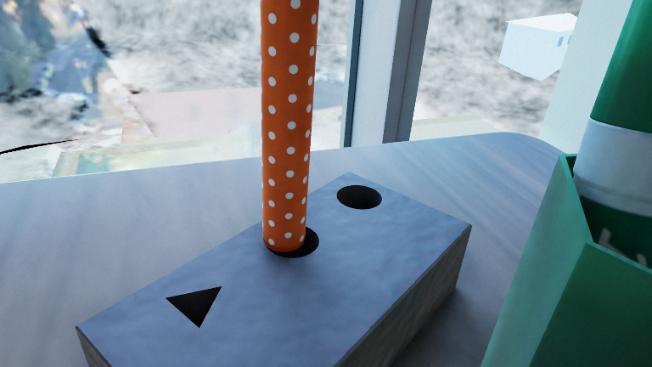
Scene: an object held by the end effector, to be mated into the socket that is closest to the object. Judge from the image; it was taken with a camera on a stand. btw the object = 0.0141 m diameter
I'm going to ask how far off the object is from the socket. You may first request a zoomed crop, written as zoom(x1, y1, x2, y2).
zoom(160, 60, 350, 250)
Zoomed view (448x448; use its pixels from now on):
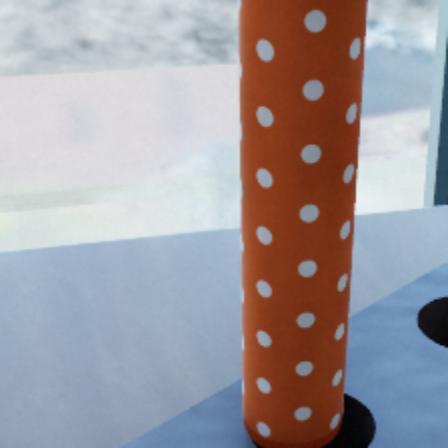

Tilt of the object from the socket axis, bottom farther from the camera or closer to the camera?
farther

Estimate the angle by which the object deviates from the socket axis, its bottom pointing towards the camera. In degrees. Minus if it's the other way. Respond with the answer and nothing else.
-3.0

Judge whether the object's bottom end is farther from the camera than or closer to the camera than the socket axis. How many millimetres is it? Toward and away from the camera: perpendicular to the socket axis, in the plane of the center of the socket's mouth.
0.5 mm closer

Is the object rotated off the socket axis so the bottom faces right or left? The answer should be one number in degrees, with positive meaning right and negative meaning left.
-1.0

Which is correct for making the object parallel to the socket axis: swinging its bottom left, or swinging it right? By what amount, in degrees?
1.0° right
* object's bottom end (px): (292, 422)
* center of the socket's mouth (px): (312, 425)
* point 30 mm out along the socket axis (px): (315, 240)
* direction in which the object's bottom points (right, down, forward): [-0.07, 0.83, 0.55]

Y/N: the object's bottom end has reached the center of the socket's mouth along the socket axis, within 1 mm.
yes
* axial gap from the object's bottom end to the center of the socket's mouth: 1.0 mm
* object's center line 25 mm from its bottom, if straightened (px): (293, 269)
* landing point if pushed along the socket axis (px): (292, 427)
